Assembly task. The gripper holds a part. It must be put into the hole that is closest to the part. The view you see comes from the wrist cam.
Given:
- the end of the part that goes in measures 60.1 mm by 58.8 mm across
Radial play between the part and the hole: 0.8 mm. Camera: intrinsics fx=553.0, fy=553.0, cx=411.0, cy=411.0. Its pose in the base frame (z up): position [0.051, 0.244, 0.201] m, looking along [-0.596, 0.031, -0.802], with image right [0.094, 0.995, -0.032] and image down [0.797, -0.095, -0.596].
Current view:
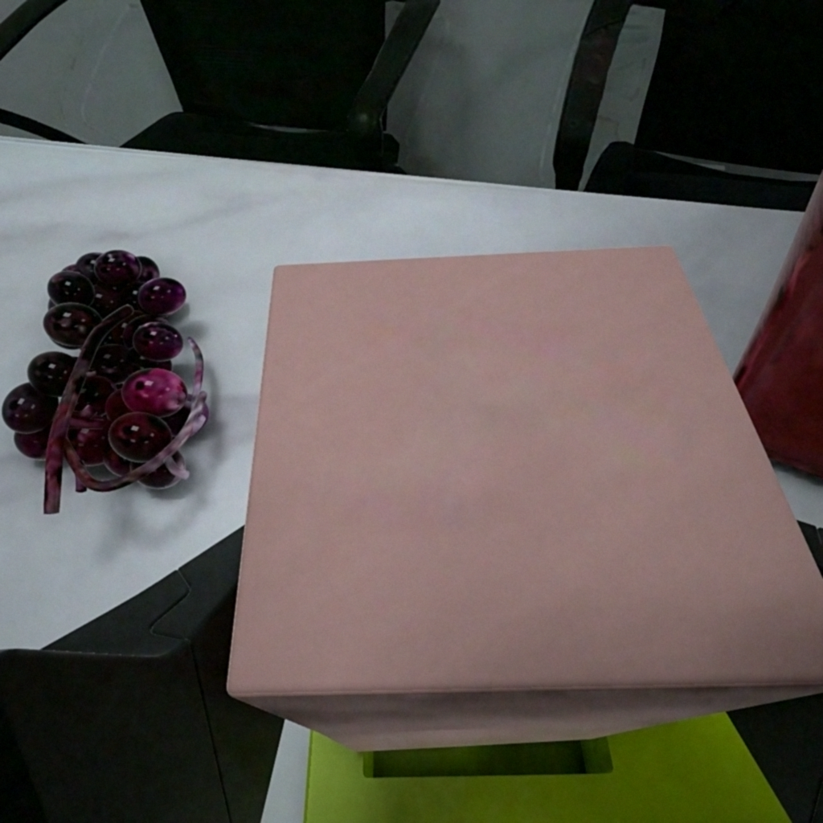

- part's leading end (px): [460, 622]
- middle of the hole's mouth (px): [475, 646]
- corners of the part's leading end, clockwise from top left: [352, 528], [549, 516], [593, 738], [350, 753]
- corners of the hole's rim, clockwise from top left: [367, 546], [566, 539], [614, 773], [360, 780]
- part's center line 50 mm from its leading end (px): [472, 563]
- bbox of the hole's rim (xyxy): [360, 539, 614, 780]
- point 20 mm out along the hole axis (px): [480, 625]
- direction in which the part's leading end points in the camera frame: [0.03, 0.55, 0.83]
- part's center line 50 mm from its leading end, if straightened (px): [470, 551]
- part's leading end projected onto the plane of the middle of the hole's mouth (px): [459, 627]

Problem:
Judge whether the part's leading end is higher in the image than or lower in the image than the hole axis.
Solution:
higher

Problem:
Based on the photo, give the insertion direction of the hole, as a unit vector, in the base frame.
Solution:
[0.00, 0.00, -1.00]

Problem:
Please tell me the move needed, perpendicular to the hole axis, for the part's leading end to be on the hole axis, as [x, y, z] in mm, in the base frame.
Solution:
[5.3, 3.7, 0.0]

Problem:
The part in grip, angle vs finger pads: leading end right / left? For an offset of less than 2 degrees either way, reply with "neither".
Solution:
neither

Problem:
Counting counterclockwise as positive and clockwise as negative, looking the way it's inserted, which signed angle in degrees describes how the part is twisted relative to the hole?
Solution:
1.5°

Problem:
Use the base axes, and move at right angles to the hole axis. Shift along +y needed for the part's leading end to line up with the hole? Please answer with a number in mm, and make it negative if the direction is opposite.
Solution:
4

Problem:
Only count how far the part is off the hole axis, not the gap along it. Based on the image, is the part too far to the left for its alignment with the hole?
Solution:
Yes

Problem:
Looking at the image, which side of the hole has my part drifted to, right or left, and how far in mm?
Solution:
Left, 4 mm

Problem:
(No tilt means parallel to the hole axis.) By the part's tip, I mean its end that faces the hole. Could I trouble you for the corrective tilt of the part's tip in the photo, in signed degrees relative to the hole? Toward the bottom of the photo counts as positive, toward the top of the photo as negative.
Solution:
+3.0°

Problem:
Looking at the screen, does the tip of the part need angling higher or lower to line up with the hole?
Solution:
Lower
